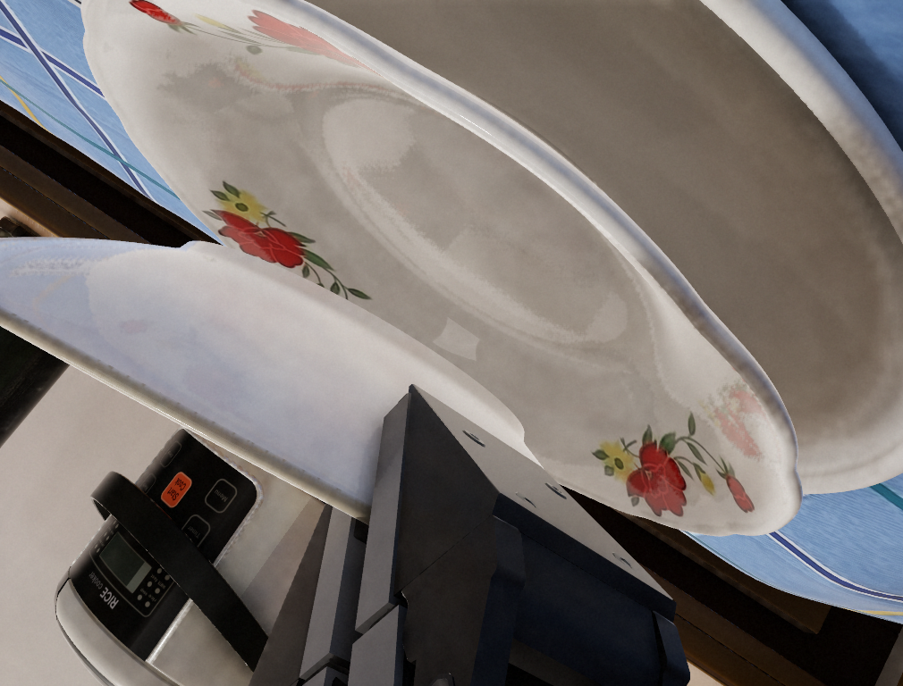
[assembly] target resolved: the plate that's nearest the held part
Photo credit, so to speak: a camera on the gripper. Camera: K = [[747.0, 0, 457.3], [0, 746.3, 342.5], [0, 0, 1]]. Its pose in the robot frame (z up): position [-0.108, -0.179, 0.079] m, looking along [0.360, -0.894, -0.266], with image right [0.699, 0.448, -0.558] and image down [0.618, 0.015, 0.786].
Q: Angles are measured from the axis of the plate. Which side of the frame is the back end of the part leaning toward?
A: Right

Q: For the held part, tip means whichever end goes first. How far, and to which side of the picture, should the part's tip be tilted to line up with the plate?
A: 7° to the right

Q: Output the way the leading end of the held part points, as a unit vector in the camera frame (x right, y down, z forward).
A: [0.46, -0.86, 0.23]

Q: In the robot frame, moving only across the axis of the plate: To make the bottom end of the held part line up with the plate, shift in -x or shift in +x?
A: +x

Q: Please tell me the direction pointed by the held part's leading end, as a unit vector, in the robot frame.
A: [-0.12, -0.01, -0.99]

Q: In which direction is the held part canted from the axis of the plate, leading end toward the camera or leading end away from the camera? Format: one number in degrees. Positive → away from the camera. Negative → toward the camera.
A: -1

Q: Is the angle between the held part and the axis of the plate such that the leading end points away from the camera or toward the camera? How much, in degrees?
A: Toward, 1°

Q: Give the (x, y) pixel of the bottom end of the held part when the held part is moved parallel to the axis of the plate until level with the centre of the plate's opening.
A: [382, 313]

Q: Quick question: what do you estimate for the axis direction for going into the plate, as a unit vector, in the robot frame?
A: [0.00, 0.00, -1.00]

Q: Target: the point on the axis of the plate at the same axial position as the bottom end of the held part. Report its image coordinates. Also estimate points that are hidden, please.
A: [385, 356]

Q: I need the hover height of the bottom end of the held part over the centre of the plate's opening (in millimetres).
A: 11.6 mm

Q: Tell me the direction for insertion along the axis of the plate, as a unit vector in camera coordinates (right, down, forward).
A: [0.56, -0.79, 0.27]

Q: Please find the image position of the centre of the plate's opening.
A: [414, 317]

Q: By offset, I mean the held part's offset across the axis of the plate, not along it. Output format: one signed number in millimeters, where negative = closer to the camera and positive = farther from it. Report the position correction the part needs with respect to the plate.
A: -15.9

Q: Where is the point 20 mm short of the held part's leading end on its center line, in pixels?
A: [315, 419]

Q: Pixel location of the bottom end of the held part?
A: [355, 349]
